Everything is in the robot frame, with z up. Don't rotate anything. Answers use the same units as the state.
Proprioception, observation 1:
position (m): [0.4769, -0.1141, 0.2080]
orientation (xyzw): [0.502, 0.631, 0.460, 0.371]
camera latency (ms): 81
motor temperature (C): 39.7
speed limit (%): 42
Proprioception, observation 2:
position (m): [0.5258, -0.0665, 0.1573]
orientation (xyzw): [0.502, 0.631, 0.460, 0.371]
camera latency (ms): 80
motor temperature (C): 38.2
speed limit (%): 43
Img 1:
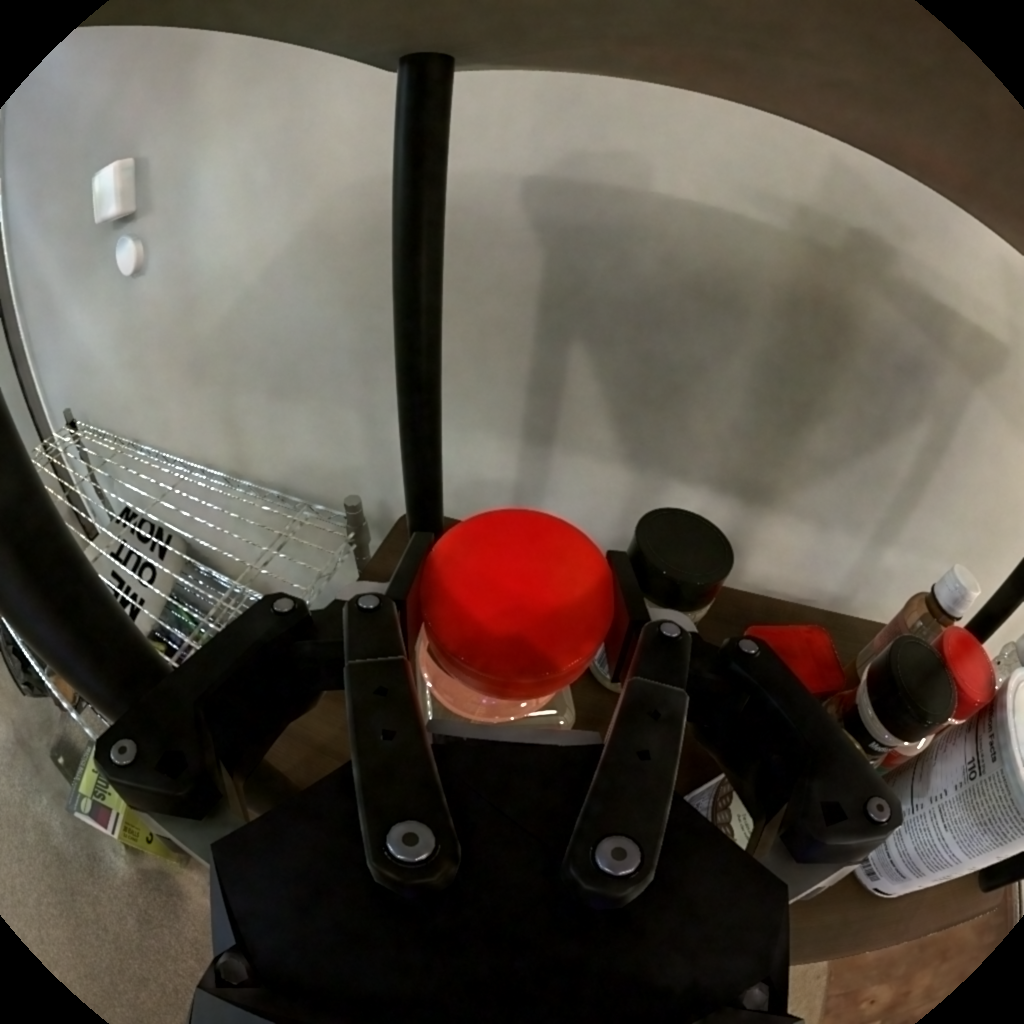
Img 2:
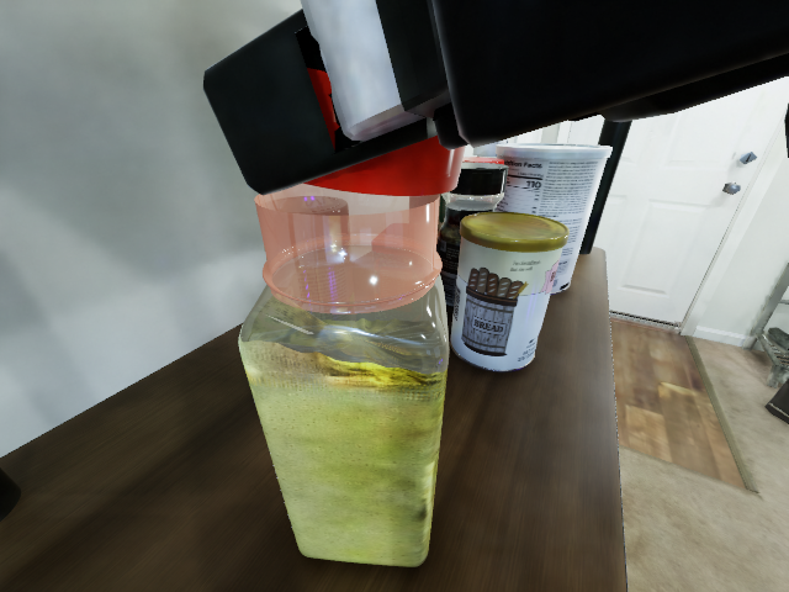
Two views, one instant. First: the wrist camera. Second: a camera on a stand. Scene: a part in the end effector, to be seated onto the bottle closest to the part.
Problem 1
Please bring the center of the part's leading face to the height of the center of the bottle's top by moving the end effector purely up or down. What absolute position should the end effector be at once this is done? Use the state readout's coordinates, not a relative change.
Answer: [0.5258, -0.0665, 0.1329]
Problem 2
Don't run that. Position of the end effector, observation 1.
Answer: [0.4769, -0.1141, 0.2080]
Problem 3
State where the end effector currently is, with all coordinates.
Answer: [0.5258, -0.0665, 0.1573]
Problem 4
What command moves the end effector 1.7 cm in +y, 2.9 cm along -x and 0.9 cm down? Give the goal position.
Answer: [0.4968, -0.0495, 0.1483]
